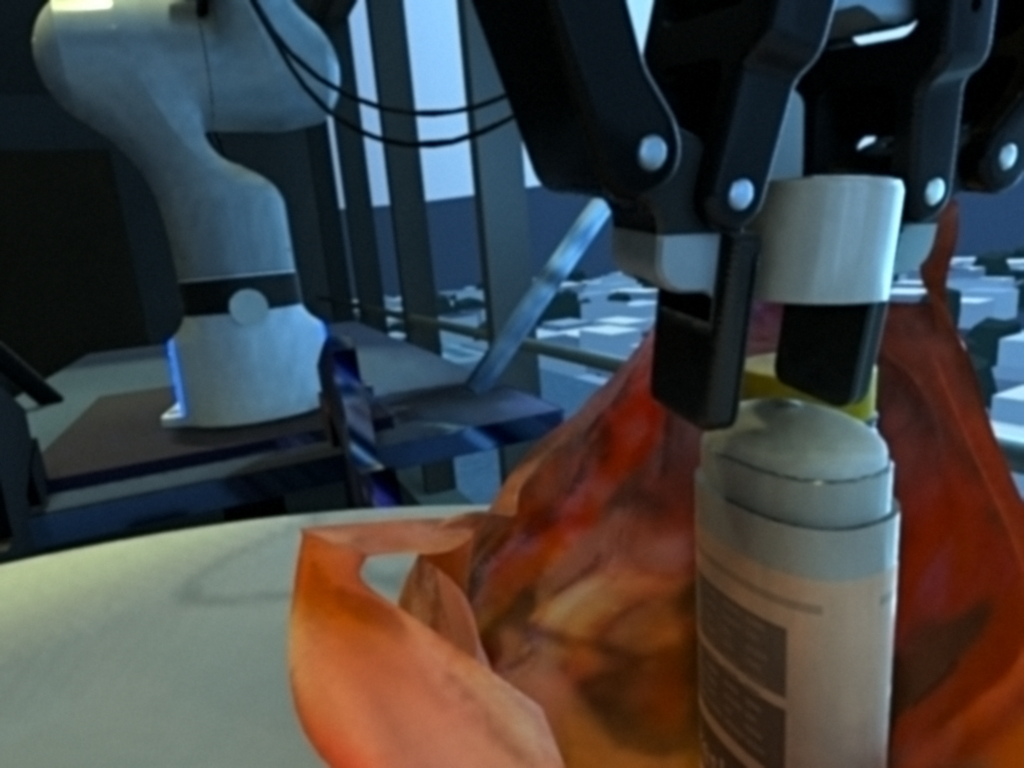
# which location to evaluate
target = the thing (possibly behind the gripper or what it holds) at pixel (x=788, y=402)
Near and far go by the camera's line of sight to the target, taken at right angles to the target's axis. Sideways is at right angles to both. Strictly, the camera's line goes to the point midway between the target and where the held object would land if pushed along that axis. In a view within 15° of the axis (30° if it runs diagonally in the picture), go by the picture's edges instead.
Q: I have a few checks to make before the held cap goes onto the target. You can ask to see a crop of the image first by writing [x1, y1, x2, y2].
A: [550, 60, 940, 450]
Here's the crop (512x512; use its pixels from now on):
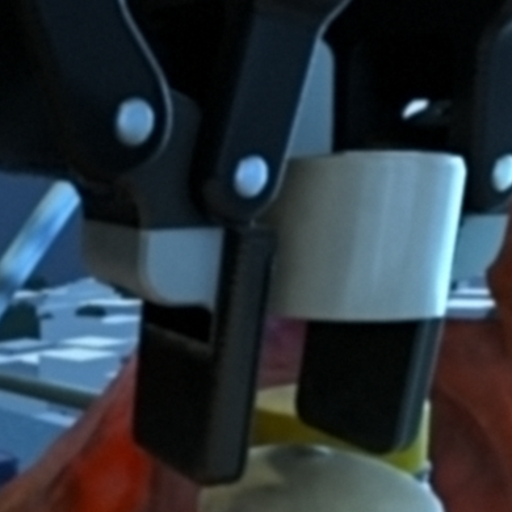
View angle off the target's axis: 75.1 deg
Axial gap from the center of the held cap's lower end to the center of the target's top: 24 mm
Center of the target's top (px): [313, 449]
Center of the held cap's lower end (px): [289, 303]
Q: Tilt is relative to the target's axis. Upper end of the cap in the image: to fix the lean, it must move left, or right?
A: left
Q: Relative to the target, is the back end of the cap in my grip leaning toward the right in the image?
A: Yes
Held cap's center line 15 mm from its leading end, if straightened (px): [290, 204]
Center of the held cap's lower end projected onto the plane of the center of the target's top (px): [288, 450]
